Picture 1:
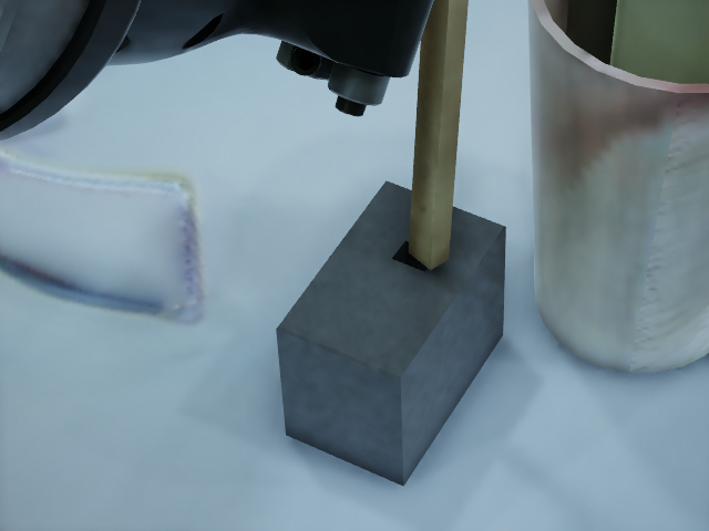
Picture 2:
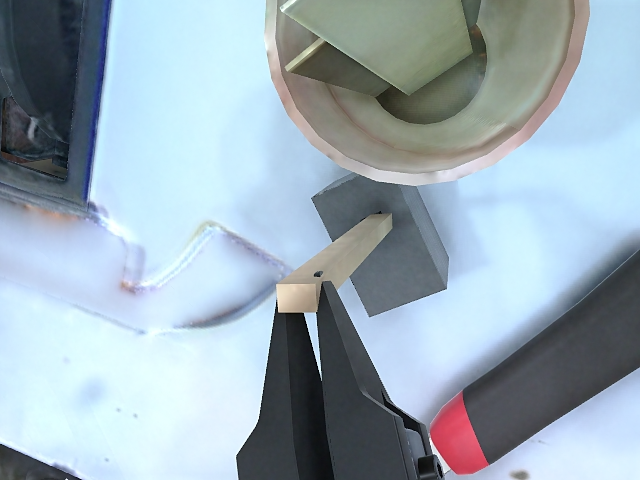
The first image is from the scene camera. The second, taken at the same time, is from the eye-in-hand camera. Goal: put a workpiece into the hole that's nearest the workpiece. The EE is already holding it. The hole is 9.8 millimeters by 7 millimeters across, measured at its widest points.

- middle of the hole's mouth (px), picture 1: (415, 256)
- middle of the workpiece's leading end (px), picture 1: (428, 256)
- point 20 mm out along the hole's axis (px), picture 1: (414, 203)
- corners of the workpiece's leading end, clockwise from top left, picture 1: (408, 252), (425, 242), (448, 260), (430, 271)
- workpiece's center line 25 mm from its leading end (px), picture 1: (433, 185)
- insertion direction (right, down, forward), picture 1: [0.03, 0.65, 0.76]
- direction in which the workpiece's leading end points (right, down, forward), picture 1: [-0.02, 0.70, 0.71]
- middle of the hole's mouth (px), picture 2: (373, 223)
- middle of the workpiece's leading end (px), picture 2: (381, 221)
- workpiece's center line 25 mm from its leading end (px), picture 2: (370, 231)
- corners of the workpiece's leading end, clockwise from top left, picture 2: (370, 214), (391, 213), (392, 228), (371, 229)
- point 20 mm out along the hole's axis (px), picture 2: (365, 235)
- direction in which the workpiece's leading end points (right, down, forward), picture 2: [0.27, -0.17, 0.95]
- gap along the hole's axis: 2 mm
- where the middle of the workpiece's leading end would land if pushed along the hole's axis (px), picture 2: (382, 219)
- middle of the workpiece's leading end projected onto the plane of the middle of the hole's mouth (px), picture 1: (428, 262)

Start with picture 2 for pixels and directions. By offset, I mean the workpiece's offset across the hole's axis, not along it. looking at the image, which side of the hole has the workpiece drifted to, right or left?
right

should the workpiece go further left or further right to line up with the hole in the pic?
further left

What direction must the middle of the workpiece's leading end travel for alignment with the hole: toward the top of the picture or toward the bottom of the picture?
down

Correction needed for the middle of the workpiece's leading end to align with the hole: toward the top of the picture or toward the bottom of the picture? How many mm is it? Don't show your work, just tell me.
2 mm down

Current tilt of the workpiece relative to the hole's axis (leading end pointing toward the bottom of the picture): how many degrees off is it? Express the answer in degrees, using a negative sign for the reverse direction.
4.7

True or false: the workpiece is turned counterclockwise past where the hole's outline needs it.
False

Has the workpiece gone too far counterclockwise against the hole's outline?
No

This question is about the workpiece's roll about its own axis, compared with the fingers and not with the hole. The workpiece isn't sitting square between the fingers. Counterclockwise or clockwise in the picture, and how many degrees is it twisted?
Clockwise, 17.7°

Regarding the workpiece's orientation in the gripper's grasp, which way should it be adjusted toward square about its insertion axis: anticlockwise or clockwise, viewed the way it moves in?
Anticlockwise
